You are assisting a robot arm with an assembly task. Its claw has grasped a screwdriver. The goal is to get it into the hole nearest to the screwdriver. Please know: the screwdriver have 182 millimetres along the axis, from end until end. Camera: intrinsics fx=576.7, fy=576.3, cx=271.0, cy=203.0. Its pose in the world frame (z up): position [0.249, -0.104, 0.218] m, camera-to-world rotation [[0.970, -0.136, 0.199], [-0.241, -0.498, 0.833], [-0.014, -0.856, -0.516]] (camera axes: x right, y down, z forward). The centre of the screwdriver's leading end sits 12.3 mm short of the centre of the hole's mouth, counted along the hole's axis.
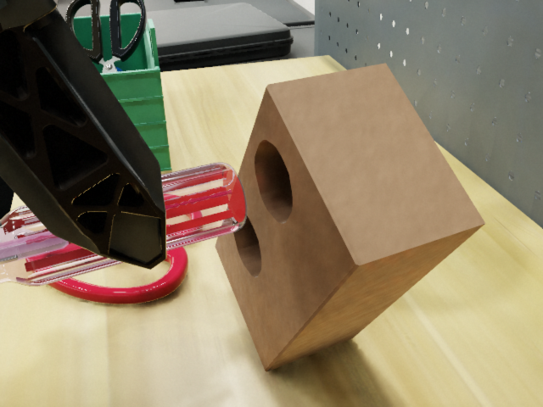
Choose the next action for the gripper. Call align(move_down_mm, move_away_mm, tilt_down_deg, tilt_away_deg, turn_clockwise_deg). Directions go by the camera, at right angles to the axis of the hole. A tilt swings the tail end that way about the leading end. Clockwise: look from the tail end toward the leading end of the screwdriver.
align(-0.9, -1.5, 0, 0, 0)
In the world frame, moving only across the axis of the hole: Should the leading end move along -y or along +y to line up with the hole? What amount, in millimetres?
-y, 0.8 mm
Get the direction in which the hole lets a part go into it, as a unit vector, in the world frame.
[0.98, 0.22, 0.00]
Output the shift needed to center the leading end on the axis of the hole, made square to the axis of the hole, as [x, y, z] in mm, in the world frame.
[0.2, -0.8, 1.6]
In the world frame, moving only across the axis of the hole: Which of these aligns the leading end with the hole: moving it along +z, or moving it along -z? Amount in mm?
+z, 1.6 mm
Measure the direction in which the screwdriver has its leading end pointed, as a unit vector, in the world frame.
[0.98, 0.22, -0.01]
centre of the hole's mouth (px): (272, 182)
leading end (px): (236, 194)
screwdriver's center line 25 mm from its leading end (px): (157, 214)
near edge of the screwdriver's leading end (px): (247, 191)
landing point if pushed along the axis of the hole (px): (271, 185)
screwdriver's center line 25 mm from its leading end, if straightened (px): (157, 214)
